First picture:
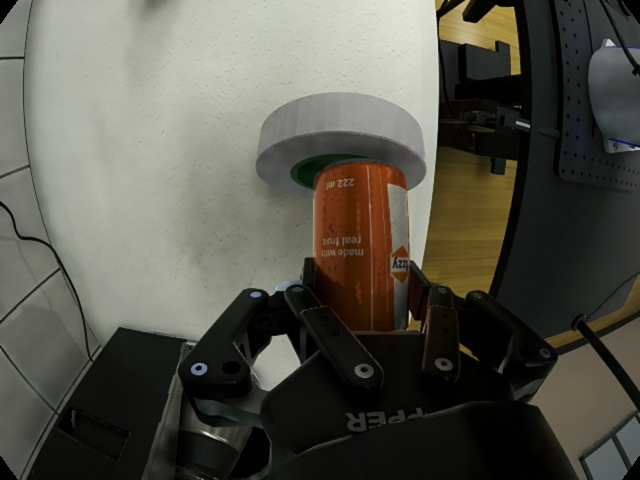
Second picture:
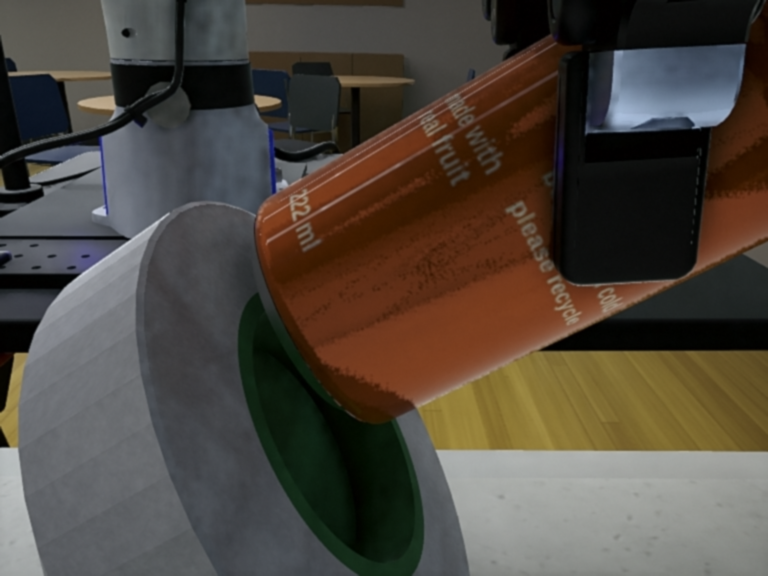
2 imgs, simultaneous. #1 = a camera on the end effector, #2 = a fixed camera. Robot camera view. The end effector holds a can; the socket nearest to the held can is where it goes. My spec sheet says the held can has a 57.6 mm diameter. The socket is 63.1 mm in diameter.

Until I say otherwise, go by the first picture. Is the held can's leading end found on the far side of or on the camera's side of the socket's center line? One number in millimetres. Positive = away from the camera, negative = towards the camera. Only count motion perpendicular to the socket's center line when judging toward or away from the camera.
-21.3

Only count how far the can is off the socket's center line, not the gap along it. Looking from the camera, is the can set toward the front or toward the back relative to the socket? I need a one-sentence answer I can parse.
It is set toward the front.

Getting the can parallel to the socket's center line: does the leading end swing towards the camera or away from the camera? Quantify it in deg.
Away, 4°

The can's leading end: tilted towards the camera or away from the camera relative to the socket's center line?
Towards

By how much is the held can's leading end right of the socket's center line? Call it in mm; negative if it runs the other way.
12.5

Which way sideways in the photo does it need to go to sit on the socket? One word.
left

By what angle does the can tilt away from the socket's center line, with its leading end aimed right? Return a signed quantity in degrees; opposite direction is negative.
-2

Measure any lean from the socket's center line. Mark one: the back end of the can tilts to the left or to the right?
right
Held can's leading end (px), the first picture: (359, 171)
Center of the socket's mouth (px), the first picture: (340, 177)
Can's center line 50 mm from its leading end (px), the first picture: (361, 251)
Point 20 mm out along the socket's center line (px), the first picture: (340, 203)
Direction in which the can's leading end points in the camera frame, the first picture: [0.01, -1.00, 0.09]
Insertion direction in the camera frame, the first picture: [0.04, -0.99, 0.16]
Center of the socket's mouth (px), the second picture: (342, 423)
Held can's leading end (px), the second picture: (309, 319)
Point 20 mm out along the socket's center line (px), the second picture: (415, 384)
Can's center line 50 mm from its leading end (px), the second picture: (503, 217)
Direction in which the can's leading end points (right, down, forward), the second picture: [-0.87, 0.45, 0.19]
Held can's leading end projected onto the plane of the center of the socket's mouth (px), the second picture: (292, 330)
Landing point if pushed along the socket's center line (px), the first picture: (359, 164)
